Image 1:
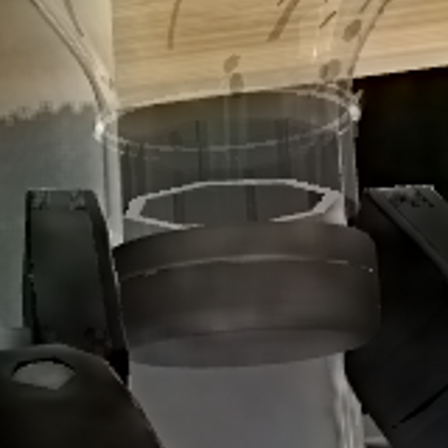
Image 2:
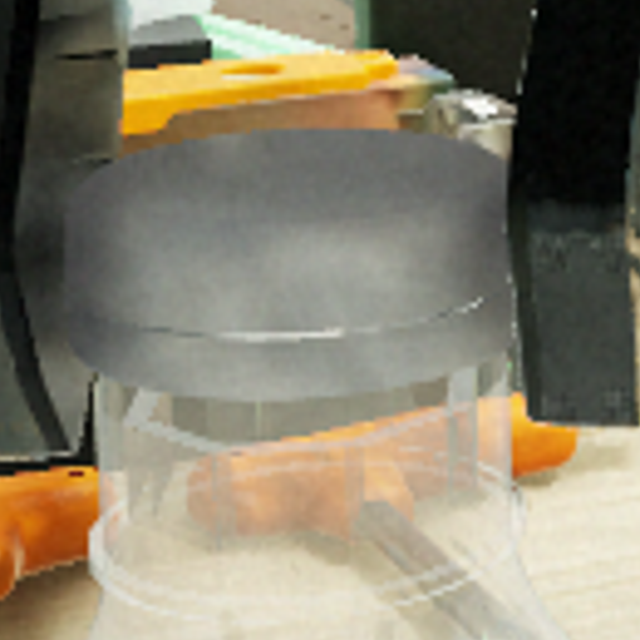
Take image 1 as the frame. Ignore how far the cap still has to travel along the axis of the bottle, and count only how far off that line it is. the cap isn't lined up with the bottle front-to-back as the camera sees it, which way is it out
back, away from the camera

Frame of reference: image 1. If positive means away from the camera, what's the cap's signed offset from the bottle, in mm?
+1.5 mm
